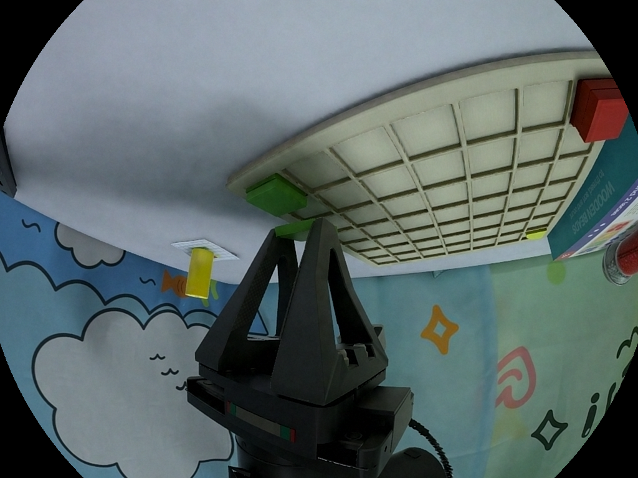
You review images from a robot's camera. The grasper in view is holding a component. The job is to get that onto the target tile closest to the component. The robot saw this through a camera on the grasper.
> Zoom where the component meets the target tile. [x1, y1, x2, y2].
[180, 90, 410, 320]
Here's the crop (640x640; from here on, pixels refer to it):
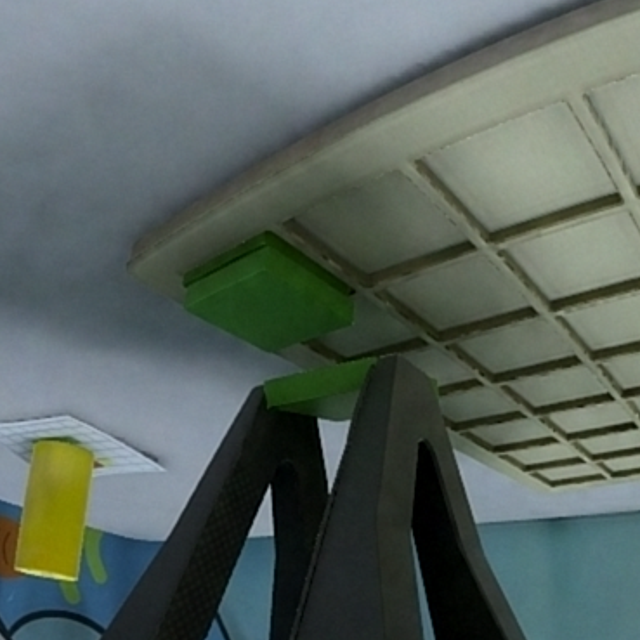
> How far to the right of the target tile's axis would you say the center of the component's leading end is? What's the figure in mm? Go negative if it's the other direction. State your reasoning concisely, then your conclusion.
Leading end at (353, 379), target tile at (267, 316)
Gap along the axis ≈ 11.7 mm
Pushed straight on, it lands at (356, 327)
Its miss has a component of 90.6 px right
Scale that way ≈ 4.94 px/mm
Offset = 90.6 / 4.94 = 18.3 mm
Answer: 18.3
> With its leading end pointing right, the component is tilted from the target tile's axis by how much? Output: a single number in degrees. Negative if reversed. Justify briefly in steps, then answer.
Leading end at (353, 379)
10 mm back along its center line: (356, 430)
If it were straight, that would be at (349, 428)
The difference has a component of 7.3 px right
At about 5.21 px/mm, that's 7.3 / 5.21 = 1.4 mm
Its tail end leans asin(1.4 / 10) = 8° that way, so its leading end points left
Answer: -8
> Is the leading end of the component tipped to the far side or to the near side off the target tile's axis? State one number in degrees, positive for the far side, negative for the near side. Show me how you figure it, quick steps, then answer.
If it were straight, the component would be seen about 67° from end-on
It's seen about 77° from end-on
Its tail end leans 77 - 67 = 10° to the far side, so its leading end points to the near side
Answer: -10
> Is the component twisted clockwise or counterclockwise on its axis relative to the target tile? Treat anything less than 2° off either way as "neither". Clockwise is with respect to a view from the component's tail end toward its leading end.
Clockwise
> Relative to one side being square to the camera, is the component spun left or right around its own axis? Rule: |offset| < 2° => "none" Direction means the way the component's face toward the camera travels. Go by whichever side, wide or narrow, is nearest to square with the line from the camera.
Left
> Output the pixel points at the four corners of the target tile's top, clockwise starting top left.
(180, 309), (265, 268), (355, 325), (268, 354)
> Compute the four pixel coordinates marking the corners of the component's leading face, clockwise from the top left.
(262, 380), (375, 355), (438, 379), (335, 398)
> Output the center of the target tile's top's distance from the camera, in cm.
13.1 cm
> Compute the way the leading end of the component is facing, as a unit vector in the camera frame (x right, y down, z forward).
[-0.07, -0.98, 0.17]
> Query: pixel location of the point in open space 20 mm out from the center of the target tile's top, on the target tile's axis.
(254, 409)
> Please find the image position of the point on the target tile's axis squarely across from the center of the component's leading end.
(259, 369)
